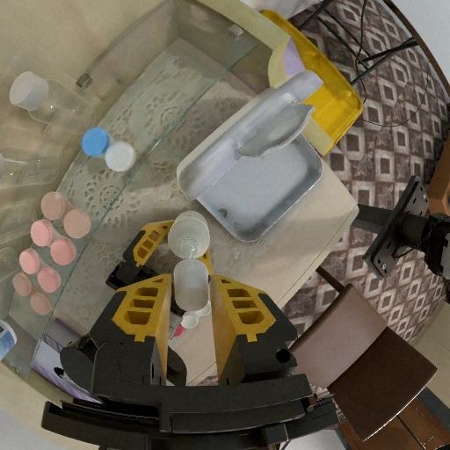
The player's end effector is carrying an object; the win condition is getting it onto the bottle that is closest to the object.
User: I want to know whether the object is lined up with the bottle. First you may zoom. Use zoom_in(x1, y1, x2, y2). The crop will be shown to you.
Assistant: zoom_in(120, 230, 220, 330)
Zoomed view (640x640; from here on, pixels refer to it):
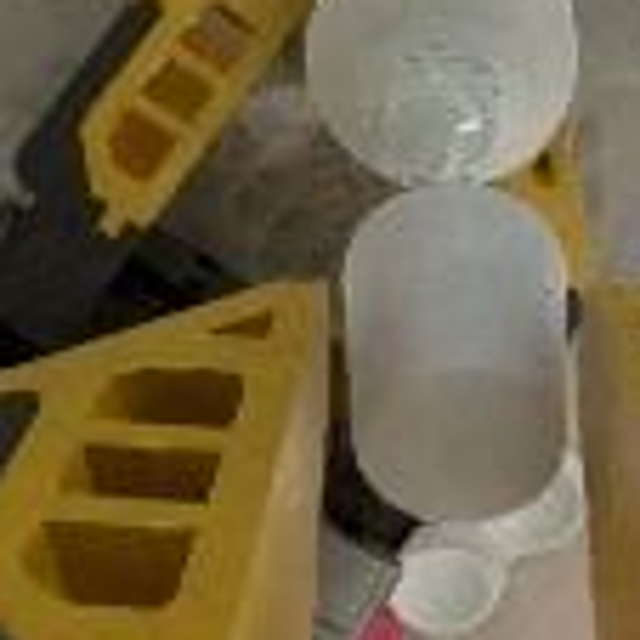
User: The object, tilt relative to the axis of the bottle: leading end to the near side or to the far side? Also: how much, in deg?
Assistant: Near side, 9°
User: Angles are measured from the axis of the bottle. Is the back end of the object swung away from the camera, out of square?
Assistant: Yes
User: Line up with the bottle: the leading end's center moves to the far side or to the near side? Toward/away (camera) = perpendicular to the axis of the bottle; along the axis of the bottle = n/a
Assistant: Near side
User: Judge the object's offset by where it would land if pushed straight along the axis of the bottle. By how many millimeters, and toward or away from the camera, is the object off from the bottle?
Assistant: 4.5 mm away from the camera.
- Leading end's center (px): [455, 277]
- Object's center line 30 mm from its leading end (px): [460, 450]
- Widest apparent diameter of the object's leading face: 223 px
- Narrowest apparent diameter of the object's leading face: 186 px
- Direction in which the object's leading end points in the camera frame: [-0.15, -0.35, 0.92]
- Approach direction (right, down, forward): [-0.14, -0.20, 0.97]
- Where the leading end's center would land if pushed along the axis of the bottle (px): [456, 193]
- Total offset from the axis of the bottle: 5.8 mm
